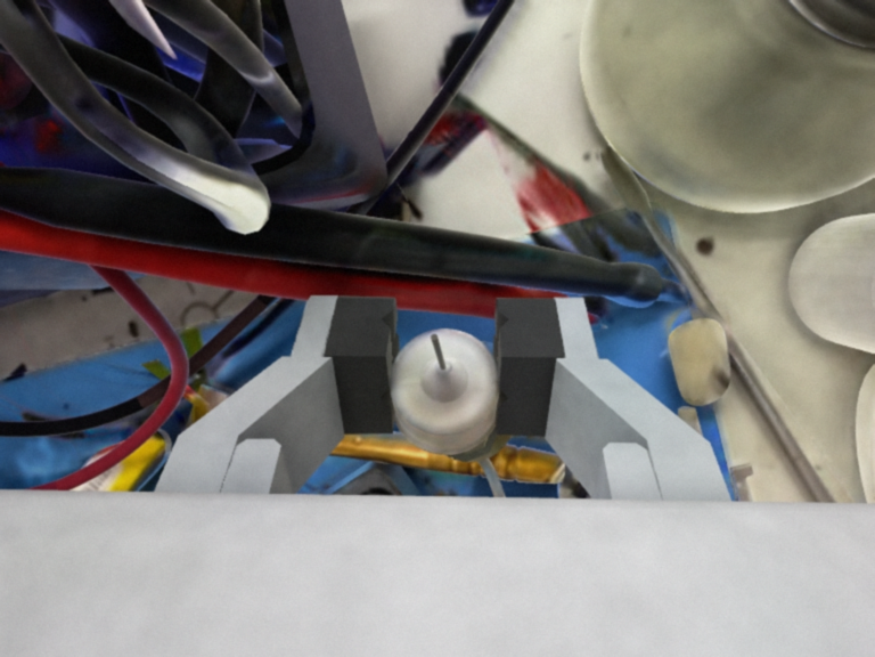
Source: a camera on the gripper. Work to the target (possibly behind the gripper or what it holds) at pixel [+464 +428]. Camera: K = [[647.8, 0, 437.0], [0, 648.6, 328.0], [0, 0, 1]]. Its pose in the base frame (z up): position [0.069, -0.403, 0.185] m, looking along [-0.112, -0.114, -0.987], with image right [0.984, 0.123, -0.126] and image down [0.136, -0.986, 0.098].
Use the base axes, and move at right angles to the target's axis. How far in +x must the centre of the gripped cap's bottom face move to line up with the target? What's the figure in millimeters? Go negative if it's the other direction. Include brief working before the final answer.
Move right ≈ 2.0 mm, along [0.99, 0.12, 0.00]
Move down in the image ≈ 8.8 mm, along [0.12, -0.99, 0.00]
x: 2.0 × 0.99 + 8.8 × 0.12 = 3.0 mm
So: 3.0

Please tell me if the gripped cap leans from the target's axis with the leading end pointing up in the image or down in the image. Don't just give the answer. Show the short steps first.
Leading end at (446, 398)
30 mm back along its center line: (441, 343)
If it were straight, that would be at (420, 446)
The difference has a component of 98.3 px up in the image
At about 7.51 px/mm, that's 98.3 / 7.51 = 13.1 mm
Its tail end leans asin(13.1 / 30) = 26° that way, so its leading end points down in the image
So: down

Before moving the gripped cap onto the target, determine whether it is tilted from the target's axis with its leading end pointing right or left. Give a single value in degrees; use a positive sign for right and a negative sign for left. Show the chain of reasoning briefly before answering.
Leading end at (446, 398)
30 mm back along its center line: (441, 343)
If it were straight, that would be at (420, 446)
The difference has a component of 18.5 px right
At about 7.55 px/mm, that's 18.5 / 7.55 = 2.5 mm
Its tail end leans asin(2.5 / 30) = 5° that way, so its leading end points left
So: -5

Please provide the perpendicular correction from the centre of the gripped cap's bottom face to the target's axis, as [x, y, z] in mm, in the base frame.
[3.1, -8.5, 0.0]

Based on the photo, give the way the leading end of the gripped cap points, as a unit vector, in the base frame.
[-0.03, -0.44, -0.90]

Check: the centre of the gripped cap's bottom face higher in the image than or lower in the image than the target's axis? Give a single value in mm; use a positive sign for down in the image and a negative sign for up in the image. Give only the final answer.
-8.8

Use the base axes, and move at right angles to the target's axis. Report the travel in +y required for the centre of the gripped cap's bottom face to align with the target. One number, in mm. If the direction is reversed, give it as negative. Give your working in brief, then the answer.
Move right ≈ 2.0 mm, along [0.99, 0.12, 0.00]
Move down in the image ≈ 8.8 mm, along [0.12, -0.99, 0.00]
y: 2.0 × 0.12 + 8.8 × -0.99 = -8.5 mm
So: -8.5
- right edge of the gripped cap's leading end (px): (502, 401)
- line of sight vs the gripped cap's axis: 14 degrees
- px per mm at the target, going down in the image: 4.9
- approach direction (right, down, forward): [0.13, -0.10, 0.99]
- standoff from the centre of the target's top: 14.0 mm
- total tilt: 26 degrees
